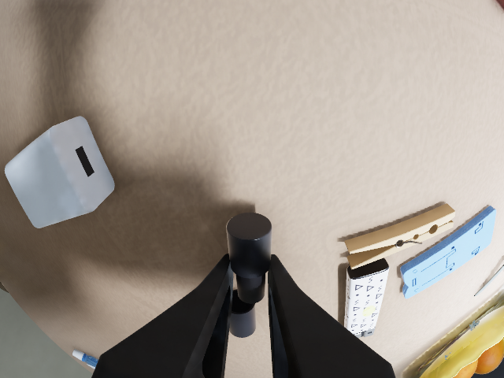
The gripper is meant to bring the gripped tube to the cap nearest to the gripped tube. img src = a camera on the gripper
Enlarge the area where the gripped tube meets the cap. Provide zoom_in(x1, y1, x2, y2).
zoom_in(170, 200, 310, 340)
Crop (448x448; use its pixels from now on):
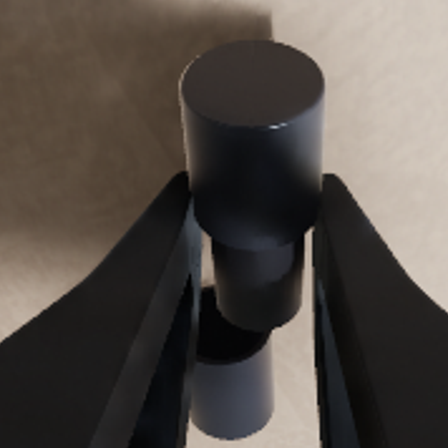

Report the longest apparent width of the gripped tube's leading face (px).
87

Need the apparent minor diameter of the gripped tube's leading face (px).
68

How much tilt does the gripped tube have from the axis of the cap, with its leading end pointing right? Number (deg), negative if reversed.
0

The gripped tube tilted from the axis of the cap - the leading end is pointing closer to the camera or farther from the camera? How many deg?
1° farther

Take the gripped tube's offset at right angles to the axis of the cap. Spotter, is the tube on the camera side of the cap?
Yes

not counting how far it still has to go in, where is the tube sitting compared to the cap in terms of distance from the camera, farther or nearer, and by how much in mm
nearer, 4 mm

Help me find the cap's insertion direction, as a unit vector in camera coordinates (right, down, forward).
[0.03, 0.89, 0.46]

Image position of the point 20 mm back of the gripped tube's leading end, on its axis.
(256, 212)

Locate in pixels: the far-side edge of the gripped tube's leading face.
(256, 263)

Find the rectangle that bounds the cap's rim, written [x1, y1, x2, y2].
[175, 287, 266, 359]

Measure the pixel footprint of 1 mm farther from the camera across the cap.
4.6

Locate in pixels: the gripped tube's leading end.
(259, 296)

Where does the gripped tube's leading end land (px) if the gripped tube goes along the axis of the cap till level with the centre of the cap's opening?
(261, 338)

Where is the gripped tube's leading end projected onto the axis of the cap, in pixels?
(216, 280)

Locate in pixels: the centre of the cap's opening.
(220, 322)

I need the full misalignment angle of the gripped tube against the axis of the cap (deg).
2
